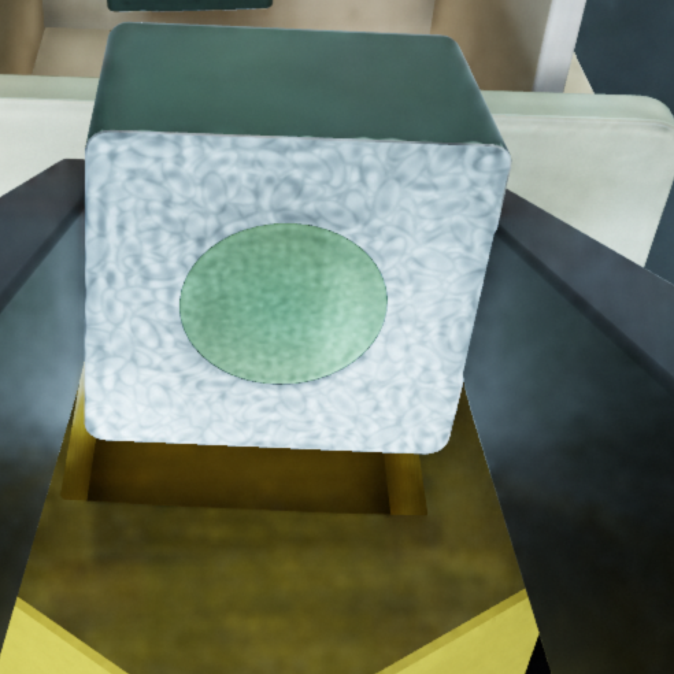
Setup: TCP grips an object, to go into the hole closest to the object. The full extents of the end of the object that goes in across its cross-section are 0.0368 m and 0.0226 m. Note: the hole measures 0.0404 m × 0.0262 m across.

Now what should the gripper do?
Tilt the object's tail end 7° to the near side, pivoting on its leading end. Shift the object 0.0018 m left and 0.0044 m to the far side. Then guide it straight in.

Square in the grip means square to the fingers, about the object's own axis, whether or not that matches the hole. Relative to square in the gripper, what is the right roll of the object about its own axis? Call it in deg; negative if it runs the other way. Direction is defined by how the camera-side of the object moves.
1

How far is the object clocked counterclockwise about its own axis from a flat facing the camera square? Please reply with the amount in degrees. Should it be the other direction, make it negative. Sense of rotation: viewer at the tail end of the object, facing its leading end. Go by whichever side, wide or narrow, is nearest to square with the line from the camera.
6
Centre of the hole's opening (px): (243, 410)
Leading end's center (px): (261, 372)
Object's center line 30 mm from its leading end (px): (282, 139)
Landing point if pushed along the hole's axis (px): (257, 442)
